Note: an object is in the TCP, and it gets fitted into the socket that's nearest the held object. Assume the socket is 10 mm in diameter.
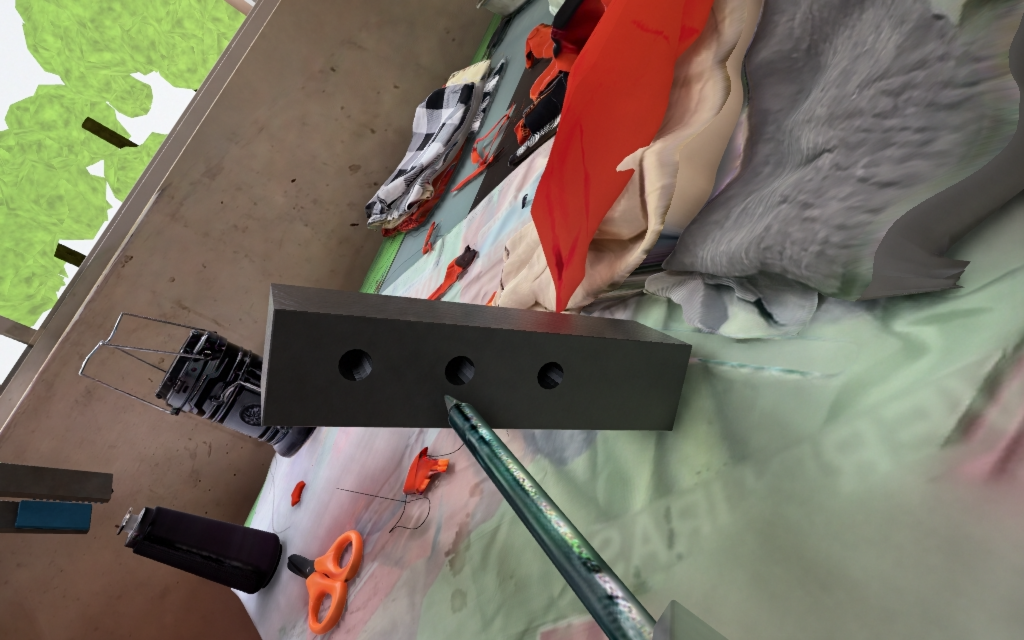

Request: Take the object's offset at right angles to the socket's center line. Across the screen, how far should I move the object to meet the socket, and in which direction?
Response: 5.2 mm to the right

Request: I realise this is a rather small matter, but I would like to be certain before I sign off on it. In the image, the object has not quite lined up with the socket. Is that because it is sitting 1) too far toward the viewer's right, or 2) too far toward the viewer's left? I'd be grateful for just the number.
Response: 2

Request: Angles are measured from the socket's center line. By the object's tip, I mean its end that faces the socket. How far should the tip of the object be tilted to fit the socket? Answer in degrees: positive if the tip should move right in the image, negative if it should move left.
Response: +4°

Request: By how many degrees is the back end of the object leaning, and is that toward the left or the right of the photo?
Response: 4°, toward the right.

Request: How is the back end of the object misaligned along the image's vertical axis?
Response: Tilted down

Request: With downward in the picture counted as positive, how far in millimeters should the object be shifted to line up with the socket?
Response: -7.5 mm
